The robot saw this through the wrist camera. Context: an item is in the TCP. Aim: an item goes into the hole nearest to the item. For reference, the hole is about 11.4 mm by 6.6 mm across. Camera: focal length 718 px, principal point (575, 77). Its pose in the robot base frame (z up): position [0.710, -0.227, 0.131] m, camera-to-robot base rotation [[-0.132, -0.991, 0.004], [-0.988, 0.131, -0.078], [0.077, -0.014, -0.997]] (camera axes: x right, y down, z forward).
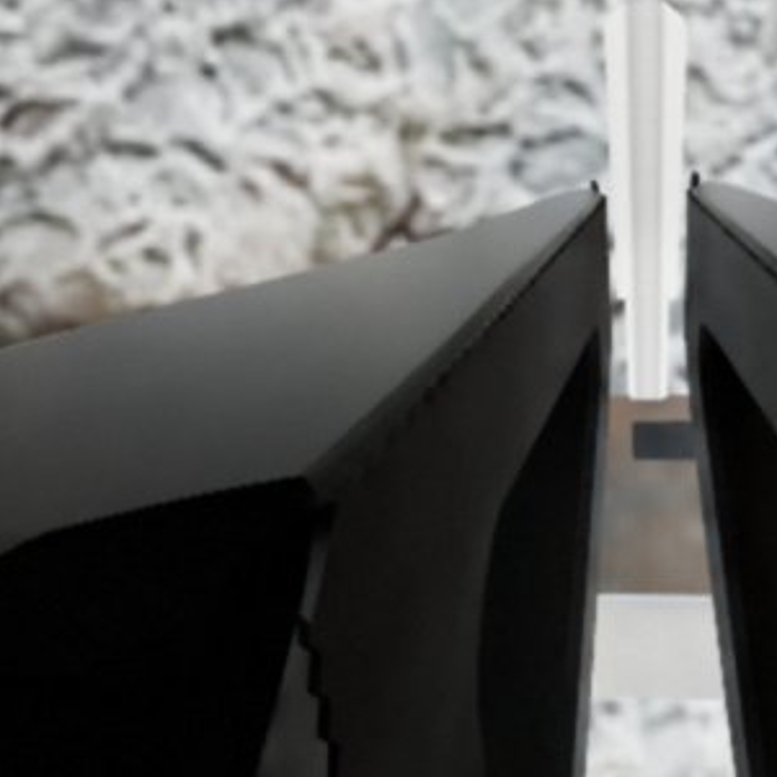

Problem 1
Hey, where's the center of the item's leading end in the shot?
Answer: (647, 390)
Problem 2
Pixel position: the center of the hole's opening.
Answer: (666, 440)
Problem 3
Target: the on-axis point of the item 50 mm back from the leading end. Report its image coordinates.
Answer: (645, 138)
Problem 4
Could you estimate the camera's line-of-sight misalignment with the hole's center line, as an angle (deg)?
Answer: 29°
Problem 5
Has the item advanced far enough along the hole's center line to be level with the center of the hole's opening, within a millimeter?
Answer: No
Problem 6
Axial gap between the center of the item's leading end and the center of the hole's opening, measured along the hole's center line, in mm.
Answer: 18.7 mm
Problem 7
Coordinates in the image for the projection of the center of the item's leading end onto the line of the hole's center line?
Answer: (667, 372)
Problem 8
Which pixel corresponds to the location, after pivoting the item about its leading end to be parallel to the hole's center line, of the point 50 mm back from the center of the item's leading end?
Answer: (642, 122)
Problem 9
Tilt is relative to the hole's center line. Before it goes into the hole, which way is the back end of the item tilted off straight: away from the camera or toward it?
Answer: The back end is tilted 3° toward the camera.
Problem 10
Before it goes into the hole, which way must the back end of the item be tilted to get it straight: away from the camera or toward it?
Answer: The back end must be tilted 3° away from the camera.
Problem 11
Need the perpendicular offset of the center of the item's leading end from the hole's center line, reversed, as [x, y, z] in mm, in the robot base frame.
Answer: [1.3, -3.6, -1.8]
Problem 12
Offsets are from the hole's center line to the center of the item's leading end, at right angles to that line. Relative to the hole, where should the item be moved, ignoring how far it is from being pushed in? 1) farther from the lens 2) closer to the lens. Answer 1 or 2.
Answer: 1
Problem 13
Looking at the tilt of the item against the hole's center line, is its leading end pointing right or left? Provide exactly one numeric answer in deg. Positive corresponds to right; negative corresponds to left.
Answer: 0
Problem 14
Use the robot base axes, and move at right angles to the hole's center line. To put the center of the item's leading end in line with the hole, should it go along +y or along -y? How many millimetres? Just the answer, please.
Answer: -y, 3.6 mm
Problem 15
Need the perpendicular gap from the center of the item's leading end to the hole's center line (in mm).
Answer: 4.2 mm
